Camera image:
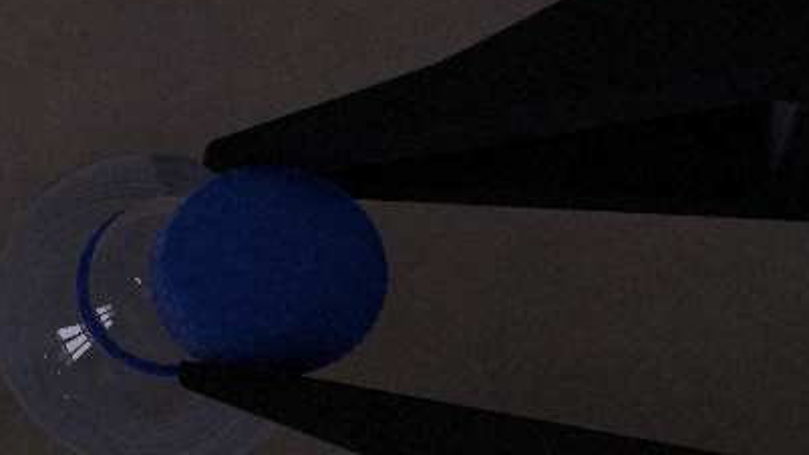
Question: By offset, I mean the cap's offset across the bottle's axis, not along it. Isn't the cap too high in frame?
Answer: No

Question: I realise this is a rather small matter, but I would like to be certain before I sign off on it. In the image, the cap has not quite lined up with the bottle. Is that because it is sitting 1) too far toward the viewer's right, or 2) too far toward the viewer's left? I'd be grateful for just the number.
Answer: 1

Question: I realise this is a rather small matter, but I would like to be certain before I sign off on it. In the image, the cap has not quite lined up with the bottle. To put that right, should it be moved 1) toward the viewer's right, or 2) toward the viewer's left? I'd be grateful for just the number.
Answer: 2
